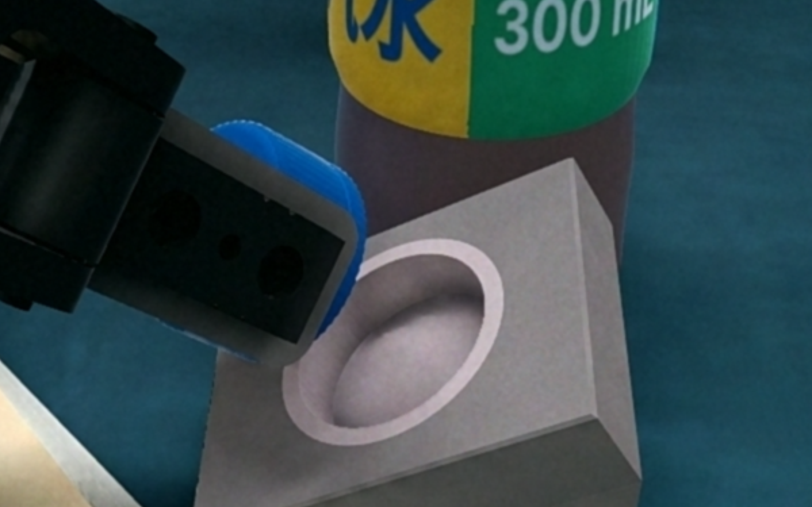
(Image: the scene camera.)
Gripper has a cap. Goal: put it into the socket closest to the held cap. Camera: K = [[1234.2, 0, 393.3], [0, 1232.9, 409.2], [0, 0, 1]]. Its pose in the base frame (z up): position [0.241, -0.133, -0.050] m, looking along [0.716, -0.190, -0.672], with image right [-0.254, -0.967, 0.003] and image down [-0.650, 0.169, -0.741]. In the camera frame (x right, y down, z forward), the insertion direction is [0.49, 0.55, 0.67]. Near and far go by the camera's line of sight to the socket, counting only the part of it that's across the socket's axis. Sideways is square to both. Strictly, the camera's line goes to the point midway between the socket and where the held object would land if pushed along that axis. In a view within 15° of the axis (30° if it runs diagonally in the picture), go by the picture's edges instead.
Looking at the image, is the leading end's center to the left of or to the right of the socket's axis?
Left
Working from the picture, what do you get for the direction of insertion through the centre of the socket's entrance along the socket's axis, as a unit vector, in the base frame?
[0.00, -0.51, -0.86]
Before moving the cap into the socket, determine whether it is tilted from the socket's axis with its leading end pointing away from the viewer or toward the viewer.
Away
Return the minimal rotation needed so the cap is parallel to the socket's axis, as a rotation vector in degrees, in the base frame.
[16, 9, -5]
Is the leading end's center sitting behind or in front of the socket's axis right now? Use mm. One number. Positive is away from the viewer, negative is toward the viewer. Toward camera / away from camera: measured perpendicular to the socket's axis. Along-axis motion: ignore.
9.7
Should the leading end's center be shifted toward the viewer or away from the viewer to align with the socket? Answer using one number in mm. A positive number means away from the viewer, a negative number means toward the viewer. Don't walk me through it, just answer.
-9.7
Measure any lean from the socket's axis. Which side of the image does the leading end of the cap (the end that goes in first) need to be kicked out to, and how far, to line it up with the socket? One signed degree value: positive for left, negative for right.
18°
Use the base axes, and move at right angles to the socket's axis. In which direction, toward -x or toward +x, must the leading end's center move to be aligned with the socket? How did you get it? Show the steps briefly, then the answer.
Move to the right ≈ 3.9 mm, along [0.21, -0.84, 0.50]
Move away from the viewer ≈ -9.7 mm, along [0.98, 0.18, -0.11]
x: 3.9 × 0.21 + -9.7 × 0.98 = -8.7 mm
Final answer: -x
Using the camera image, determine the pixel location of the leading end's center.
(288, 262)
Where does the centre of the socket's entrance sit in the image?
(388, 337)
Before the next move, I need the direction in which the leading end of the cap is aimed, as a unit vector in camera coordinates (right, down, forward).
[0.65, 0.26, 0.71]
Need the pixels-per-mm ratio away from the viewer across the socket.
4.3
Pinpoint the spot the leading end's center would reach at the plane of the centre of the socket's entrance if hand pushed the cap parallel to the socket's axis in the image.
(342, 324)
